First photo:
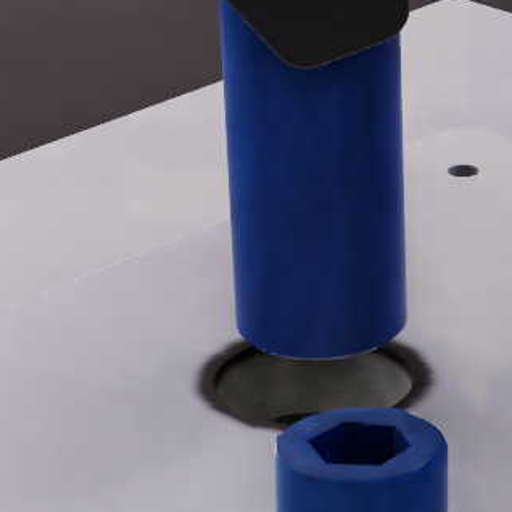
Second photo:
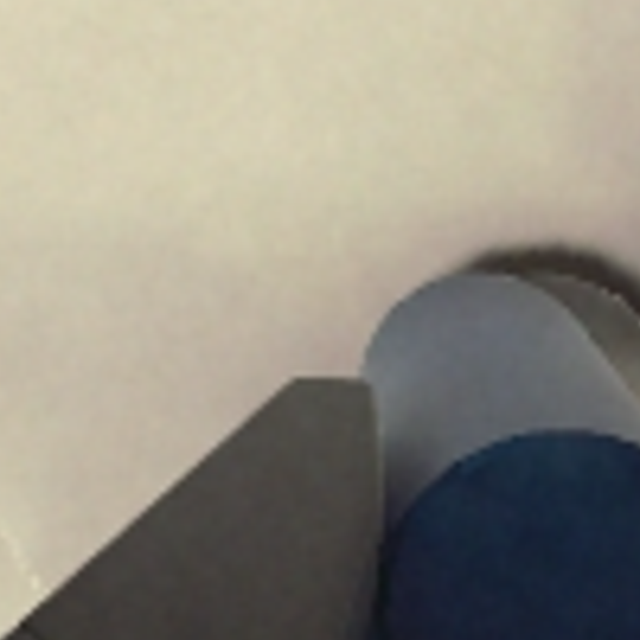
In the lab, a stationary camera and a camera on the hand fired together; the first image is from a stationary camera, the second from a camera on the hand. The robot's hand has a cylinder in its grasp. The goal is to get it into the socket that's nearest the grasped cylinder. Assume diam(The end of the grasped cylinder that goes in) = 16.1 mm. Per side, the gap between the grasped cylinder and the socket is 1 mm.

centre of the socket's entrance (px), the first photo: (313, 378)
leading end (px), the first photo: (321, 325)
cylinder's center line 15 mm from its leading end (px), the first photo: (316, 175)
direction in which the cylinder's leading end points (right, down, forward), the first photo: [0.05, 0.88, 0.47]
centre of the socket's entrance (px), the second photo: (538, 412)
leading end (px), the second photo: (480, 396)
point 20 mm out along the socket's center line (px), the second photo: (576, 481)
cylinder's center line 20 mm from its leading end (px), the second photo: (508, 466)
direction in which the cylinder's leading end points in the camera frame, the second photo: [0.03, -0.04, 1.00]
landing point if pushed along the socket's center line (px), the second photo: (476, 387)
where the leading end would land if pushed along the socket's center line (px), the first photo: (322, 357)
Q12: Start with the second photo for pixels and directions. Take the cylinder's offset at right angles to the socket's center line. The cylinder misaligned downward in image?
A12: No
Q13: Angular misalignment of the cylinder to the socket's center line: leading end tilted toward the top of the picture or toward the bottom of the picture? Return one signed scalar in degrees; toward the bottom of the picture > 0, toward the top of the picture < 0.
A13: -0.3
